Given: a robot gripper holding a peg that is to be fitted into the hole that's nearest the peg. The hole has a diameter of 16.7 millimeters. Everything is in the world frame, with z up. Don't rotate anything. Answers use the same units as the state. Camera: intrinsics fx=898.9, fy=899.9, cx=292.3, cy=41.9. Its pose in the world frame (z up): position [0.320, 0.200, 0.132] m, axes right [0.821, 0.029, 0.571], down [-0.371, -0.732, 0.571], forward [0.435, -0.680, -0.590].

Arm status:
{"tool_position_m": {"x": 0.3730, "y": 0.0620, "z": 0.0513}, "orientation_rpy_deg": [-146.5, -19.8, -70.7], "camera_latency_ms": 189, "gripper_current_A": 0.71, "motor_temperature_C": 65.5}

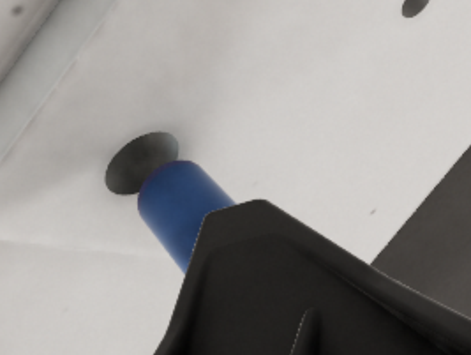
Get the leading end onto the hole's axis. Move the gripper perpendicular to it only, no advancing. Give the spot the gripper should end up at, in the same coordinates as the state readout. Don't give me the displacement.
{"x": 0.3702, "y": 0.0664, "z": 0.0513}
